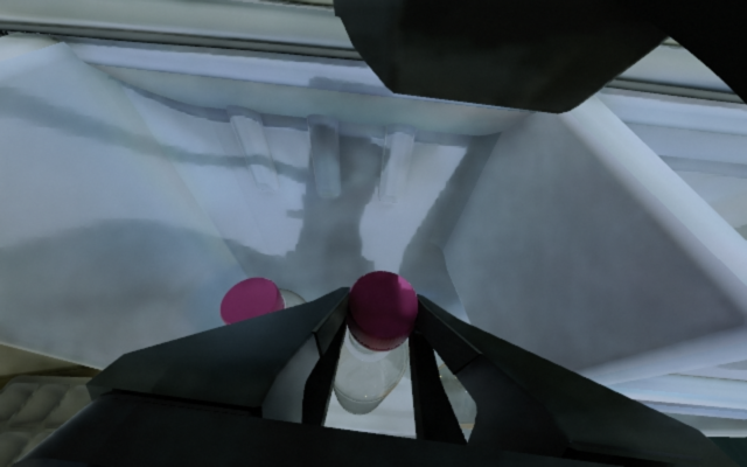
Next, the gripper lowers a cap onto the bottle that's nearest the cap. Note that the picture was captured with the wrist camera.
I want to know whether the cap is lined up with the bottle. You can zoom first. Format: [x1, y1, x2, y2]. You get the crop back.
[320, 270, 460, 410]
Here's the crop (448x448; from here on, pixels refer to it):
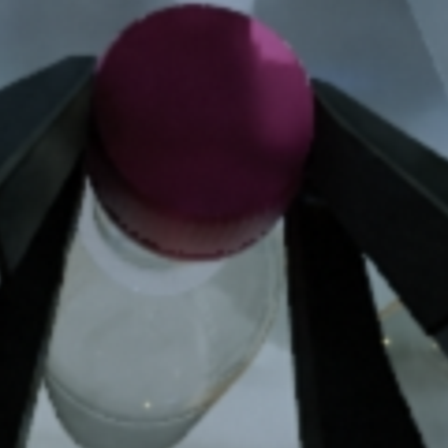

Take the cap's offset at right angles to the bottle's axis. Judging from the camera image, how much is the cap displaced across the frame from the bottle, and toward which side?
3.3 mm toward the right

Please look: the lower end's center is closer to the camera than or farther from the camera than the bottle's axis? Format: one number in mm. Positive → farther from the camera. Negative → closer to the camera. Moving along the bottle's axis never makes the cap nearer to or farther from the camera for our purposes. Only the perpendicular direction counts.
-4.6

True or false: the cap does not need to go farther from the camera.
False

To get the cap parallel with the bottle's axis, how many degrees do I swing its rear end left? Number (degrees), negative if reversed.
1

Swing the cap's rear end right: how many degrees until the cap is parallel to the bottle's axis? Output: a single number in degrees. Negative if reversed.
-1
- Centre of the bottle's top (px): [162, 180]
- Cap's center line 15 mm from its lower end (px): [204, 101]
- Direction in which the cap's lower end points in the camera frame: [-0.09, 0.67, 0.74]
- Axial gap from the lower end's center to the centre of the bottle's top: 28.1 mm
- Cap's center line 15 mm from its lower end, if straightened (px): [202, 100]
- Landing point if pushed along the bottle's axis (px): [175, 211]
